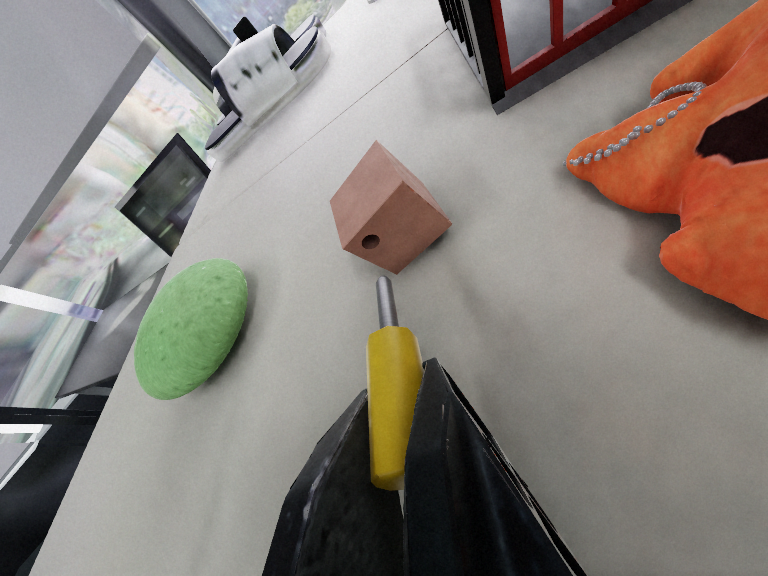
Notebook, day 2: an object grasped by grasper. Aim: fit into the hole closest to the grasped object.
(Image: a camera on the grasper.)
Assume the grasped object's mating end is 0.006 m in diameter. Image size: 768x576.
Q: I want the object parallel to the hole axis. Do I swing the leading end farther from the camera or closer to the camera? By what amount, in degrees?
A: Closer, 12°
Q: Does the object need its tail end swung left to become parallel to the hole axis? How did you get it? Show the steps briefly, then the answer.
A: Leading end at x=383, y=278
50 mm back along its center line: x=401, y=417
If it were straight, that would be at x=436, y=420
The difference has a component of 29.7 px left
At about 4.12 px/mm, that's 29.7 / 4.12 = 7.2 mm
Its tail end leans asin(7.2 / 50) = 8° that way, so its leading end points right
=> No
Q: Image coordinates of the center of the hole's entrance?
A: x=370, y=242
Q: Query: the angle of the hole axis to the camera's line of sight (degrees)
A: 42°
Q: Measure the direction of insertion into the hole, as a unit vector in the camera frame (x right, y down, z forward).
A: [-0.27, -0.75, 0.60]
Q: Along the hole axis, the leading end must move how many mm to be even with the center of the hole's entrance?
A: 21.2 mm
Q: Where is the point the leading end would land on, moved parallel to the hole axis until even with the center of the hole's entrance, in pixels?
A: x=369, y=242
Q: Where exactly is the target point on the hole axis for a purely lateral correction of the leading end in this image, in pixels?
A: x=384, y=278
